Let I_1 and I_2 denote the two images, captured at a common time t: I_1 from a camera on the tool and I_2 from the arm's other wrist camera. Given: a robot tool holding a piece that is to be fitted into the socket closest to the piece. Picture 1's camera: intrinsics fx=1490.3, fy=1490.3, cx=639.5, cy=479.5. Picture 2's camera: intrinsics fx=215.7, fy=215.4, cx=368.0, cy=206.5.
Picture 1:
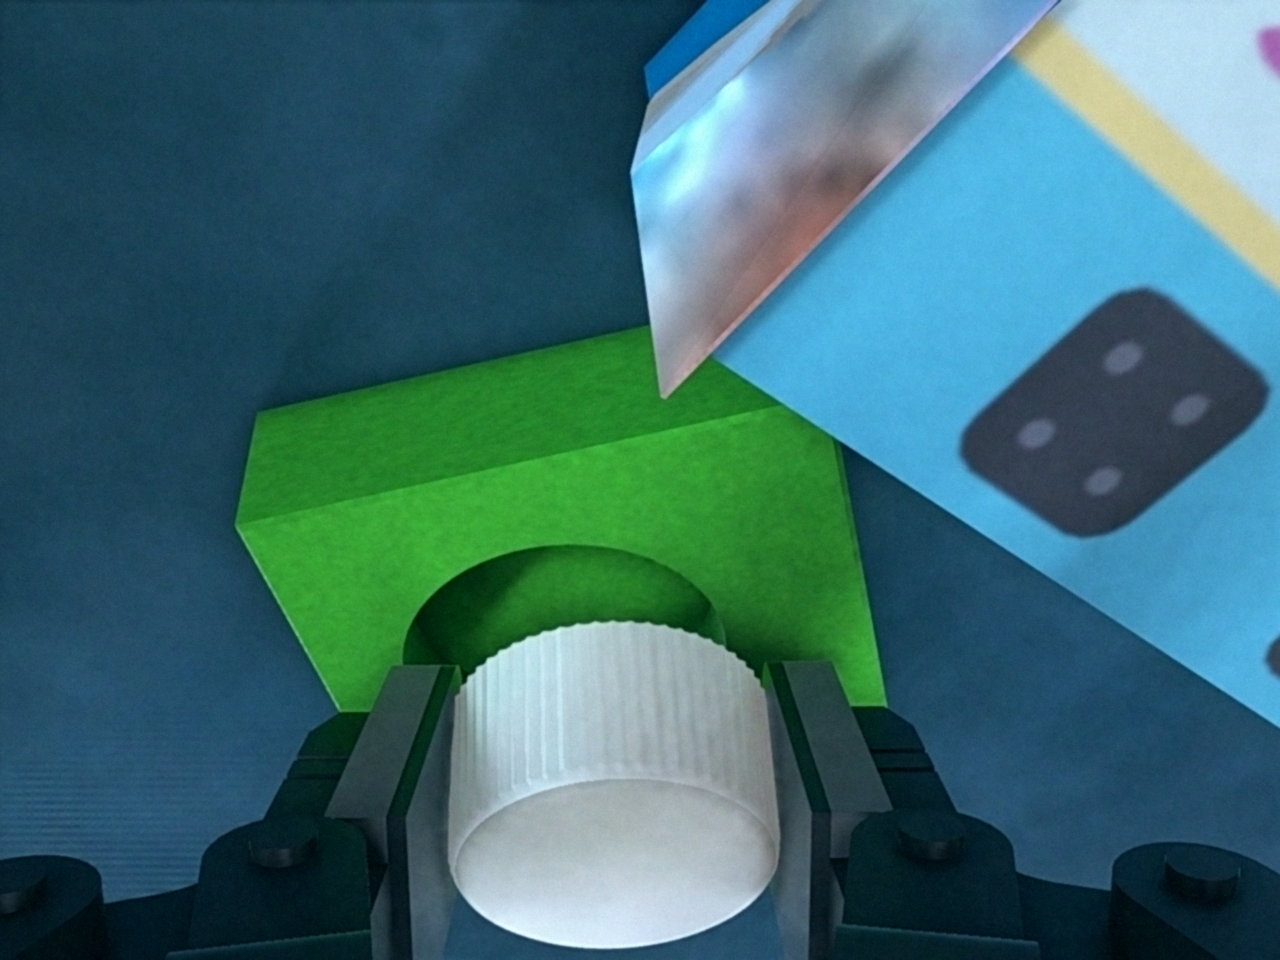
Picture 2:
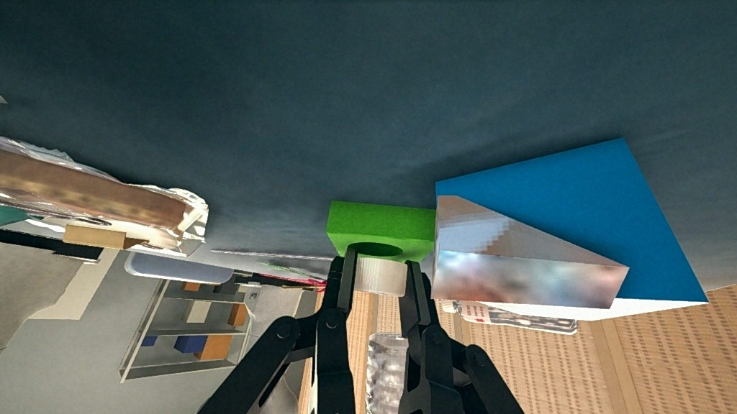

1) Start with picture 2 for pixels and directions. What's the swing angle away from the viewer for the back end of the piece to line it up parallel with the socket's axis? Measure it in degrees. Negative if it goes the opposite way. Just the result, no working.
-4
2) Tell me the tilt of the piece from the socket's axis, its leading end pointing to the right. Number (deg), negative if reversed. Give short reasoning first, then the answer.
Leading end at (380, 262)
10 mm back along its center line: (378, 279)
If it were straight, that would be at (379, 279)
The difference has a component of 0.6 px to the left
At about 1.7 px/mm, that's 0.6 / 1.7 = 0.4 mm
Its back end leans asin(0.4 / 10) = 2° that way, so its leading end points to the right
Answer: 2
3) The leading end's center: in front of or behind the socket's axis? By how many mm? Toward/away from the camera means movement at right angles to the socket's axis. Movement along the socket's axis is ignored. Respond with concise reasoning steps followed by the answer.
Picture 2: leading end at (380, 262), socket at (375, 250)
Picture 1: leading end at (609, 720), socket at (565, 661)
Let g be the gap along the axis, d the offset away from picture 2's camera, and s the offset to the right in picture 2
s ≈ 3.6 mm
In picture 2 it looks 7.0 mm out along the axis: 0.97 g + 0.23 d = 7.0
In picture 1 it looks 6.2 mm out along the axis: 0.74 g + 0.65 d - 0.16 s = 6.2
Solving: g = 6.5 mm, d = 3.0 mm
Answer: 3.0 mm behind
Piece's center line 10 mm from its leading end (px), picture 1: (613, 803)
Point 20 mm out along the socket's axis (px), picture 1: (572, 818)
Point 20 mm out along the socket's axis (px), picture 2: (372, 284)
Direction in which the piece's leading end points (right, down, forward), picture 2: [0.12, -0.93, 0.36]
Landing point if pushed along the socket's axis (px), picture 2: (380, 251)
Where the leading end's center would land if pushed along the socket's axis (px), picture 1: (606, 673)
